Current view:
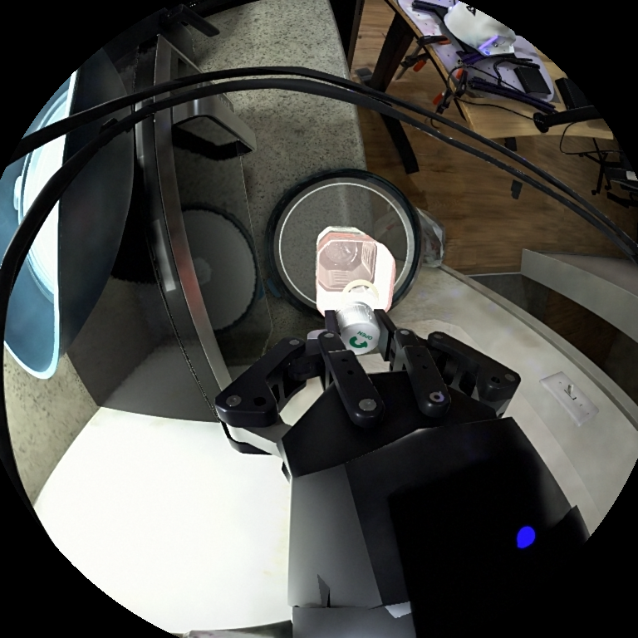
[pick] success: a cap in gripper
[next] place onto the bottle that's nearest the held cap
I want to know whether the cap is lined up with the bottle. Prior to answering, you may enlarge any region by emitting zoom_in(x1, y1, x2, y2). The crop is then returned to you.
zoom_in(290, 260, 400, 370)
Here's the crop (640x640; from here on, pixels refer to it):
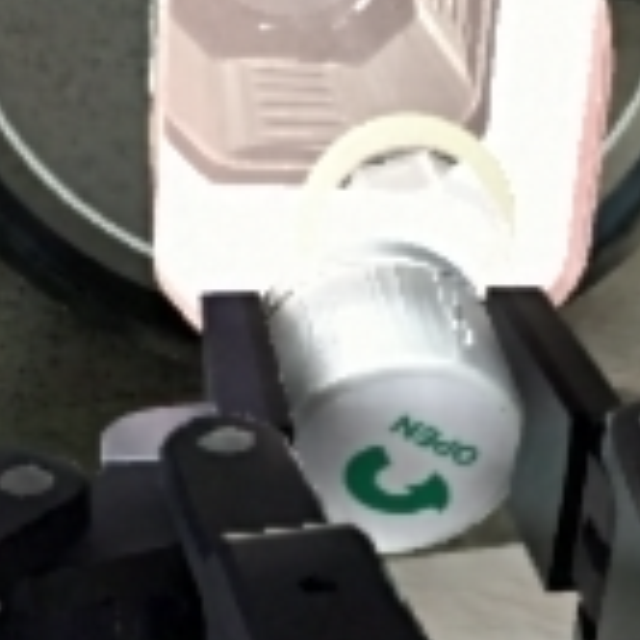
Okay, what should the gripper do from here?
Swing the cap's rear end 13 deg to the near side, pivoting on its leading end. Move the cap 10.4 mm right and 1.2 mm to the near side. Then slide it straight on.
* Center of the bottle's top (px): (432, 286)
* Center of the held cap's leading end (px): (363, 340)
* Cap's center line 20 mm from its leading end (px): (389, 447)
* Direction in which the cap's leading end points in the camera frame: [-0.04, -0.61, 0.79]
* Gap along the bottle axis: 6.7 mm
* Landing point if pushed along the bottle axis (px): (358, 318)
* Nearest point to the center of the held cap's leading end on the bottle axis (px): (440, 307)
